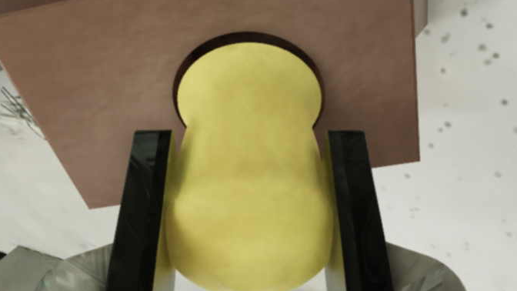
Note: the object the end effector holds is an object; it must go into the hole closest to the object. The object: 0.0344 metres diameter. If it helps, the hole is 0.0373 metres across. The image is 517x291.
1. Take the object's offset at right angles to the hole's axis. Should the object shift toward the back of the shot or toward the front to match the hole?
Toward the back
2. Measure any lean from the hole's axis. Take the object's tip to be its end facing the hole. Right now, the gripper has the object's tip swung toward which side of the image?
Left
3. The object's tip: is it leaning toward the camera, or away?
toward
